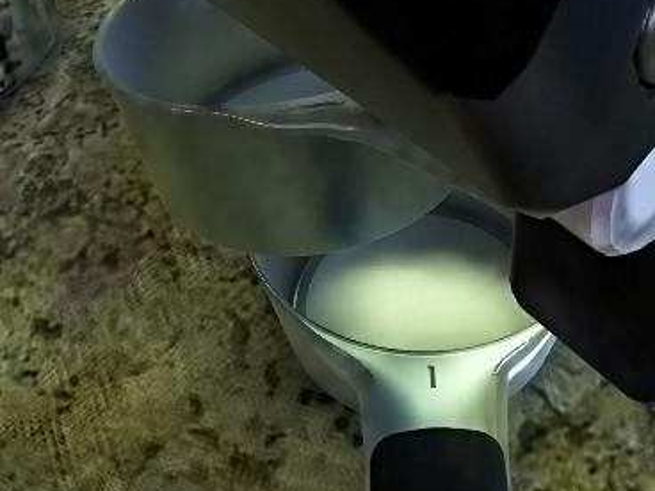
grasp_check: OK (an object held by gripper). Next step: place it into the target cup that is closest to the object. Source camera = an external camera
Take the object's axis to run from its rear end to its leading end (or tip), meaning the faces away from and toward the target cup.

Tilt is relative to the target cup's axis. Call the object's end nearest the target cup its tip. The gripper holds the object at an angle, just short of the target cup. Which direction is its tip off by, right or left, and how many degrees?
Right, 3.2 degrees
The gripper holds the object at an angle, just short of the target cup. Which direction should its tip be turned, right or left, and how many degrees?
Left, 3.2 degrees
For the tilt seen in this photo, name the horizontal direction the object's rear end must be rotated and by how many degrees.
Right, 3.2°
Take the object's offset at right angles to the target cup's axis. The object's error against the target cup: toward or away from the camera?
Toward
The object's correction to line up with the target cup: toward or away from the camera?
Away
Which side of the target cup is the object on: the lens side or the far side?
the lens side
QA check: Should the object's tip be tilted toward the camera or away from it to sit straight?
The tip should be tilted 5.6° away from the camera.
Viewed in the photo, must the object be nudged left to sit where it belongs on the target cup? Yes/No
No
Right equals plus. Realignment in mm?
23.3 mm
